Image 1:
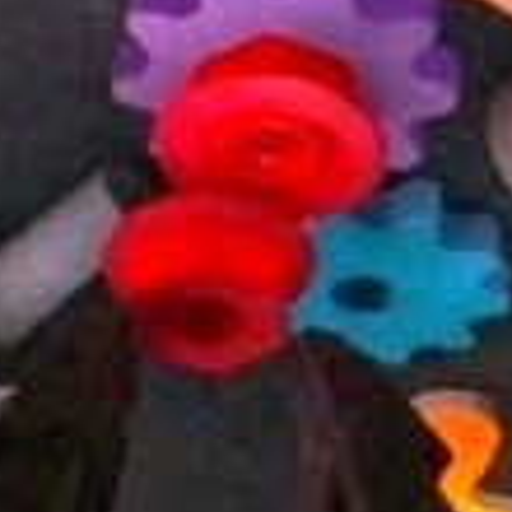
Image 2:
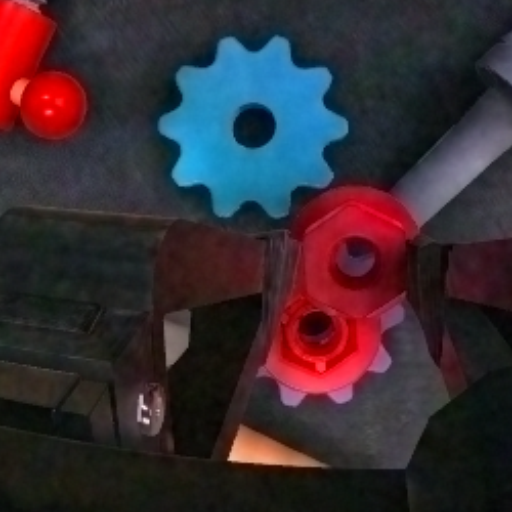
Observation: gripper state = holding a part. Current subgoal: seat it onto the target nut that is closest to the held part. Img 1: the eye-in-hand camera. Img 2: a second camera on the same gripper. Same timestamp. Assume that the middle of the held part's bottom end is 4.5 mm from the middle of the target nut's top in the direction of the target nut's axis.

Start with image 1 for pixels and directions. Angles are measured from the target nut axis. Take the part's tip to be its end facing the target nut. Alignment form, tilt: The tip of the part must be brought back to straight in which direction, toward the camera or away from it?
The tip must be brought back 6° toward the camera.

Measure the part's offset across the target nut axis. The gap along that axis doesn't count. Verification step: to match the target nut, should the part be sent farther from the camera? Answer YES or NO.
NO
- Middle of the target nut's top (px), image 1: (269, 158)
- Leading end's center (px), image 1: (209, 260)
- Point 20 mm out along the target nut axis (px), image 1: (257, 270)
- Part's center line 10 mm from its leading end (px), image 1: (209, 309)
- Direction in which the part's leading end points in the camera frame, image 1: [0.02, -0.76, 0.65]
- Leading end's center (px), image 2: (354, 253)
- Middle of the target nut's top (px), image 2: (317, 333)
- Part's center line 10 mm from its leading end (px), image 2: (355, 261)
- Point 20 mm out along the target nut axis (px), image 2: (322, 353)
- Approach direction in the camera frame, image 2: [-0.08, -0.01, 1.00]
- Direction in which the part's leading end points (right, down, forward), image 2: [0.04, -0.10, 0.99]
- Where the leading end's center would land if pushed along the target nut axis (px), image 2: (352, 251)
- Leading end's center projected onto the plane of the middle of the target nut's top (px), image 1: (212, 237)

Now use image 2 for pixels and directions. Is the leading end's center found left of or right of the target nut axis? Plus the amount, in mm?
Right, 9.2 mm

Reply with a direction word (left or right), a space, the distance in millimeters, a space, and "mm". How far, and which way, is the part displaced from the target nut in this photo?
right 9.2 mm
